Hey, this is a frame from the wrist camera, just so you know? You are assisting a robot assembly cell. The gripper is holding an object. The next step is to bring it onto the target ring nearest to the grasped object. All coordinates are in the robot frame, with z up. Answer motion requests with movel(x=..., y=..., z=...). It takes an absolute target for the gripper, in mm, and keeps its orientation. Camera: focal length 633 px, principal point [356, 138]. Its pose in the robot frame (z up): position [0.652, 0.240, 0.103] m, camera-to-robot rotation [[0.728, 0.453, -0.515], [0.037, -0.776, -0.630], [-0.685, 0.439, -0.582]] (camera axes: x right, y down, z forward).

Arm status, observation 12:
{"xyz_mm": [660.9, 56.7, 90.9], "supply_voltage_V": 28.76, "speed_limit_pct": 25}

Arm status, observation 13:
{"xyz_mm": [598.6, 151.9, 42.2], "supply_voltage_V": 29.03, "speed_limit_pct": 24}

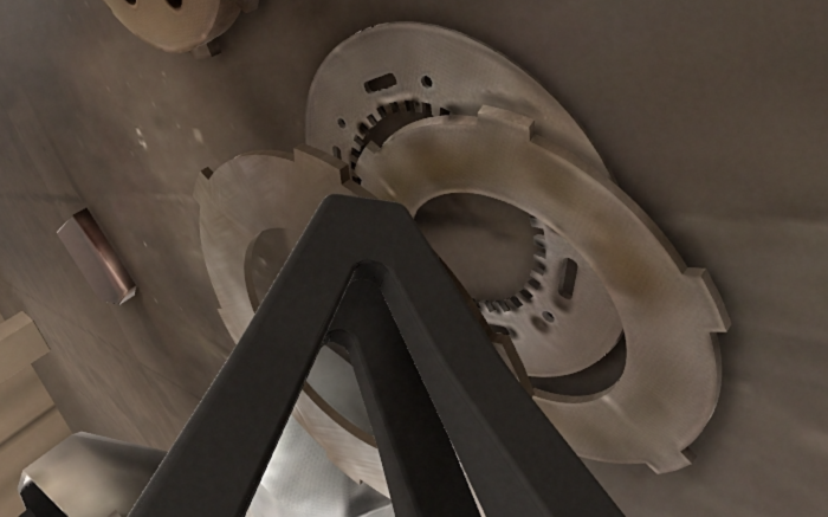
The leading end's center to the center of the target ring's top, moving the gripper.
movel(x=620.3, y=153.1, z=7.4)

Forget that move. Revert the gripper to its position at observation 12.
movel(x=660.9, y=56.7, z=90.9)

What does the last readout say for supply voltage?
29.03 V

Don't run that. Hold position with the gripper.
movel(x=598.6, y=151.9, z=42.2)
